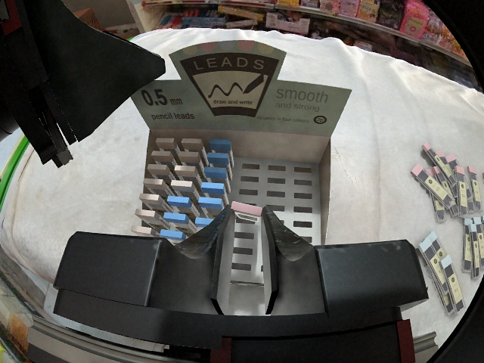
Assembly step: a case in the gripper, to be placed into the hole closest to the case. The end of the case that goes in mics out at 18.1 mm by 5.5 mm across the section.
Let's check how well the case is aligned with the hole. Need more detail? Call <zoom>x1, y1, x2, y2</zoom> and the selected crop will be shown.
<zoom>200, 170, 300, 270</zoom>
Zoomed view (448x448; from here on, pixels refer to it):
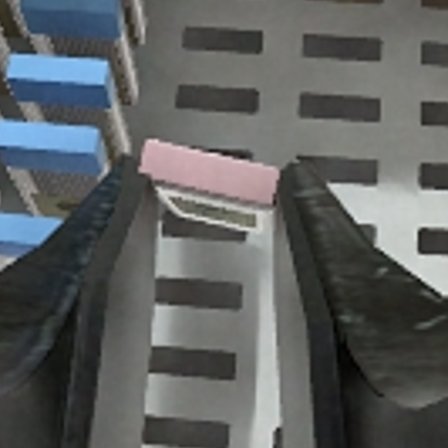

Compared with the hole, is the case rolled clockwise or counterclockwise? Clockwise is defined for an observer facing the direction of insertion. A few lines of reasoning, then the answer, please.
Across its lower end, its midline runs from (179, 202) to (269, 222)
Matched to the hole, that would run from (178, 208) to (270, 216)
So it's rolled about 8° clockwise
=> Clockwise

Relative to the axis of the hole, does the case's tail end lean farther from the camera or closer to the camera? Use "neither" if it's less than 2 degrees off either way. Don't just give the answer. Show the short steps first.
If it were straight, the case would be seen about 18° from end-on
It's seen about 4° from end-on
Its tail end leans 18 - 4 = 14° closer to the camera, so its lower end points farther from the camera
=> Closer

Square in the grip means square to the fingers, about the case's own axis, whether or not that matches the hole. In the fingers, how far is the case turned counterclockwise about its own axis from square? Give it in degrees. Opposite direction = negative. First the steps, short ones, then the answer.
Across its lower end, its midline runs from (179, 202) to (269, 222)
Square in the fingers, that would run from (178, 212) to (270, 212)
So it's rolled about 12° clockwise
=> -12

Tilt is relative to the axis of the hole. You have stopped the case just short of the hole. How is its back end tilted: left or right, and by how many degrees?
Left, 2°
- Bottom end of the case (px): (224, 212)
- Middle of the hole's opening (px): (204, 226)
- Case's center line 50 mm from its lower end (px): (215, 189)
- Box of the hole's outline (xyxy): [160, 208, 249, 243]
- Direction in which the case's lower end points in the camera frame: [0.06, 0.22, 0.97]
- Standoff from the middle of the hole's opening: 8.1 mm
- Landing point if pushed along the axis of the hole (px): (225, 224)
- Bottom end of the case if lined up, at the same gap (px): (203, 214)
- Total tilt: 13 degrees
